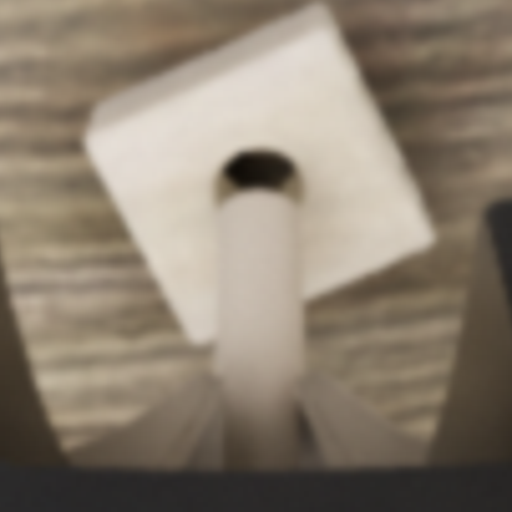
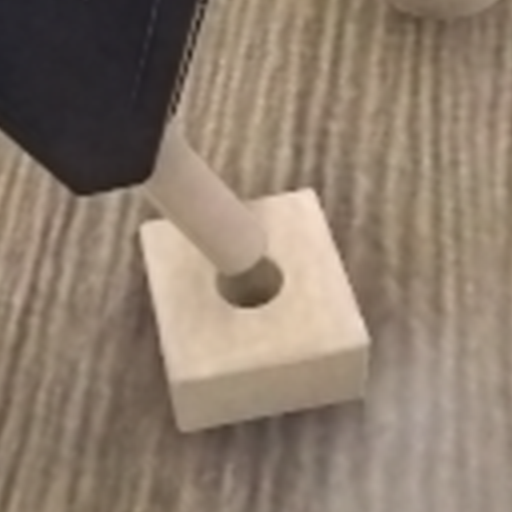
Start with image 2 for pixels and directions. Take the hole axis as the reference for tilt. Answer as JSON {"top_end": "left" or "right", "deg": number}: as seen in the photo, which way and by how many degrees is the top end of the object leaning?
{"top_end": "left", "deg": 31}
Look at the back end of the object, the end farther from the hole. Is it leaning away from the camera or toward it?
Away
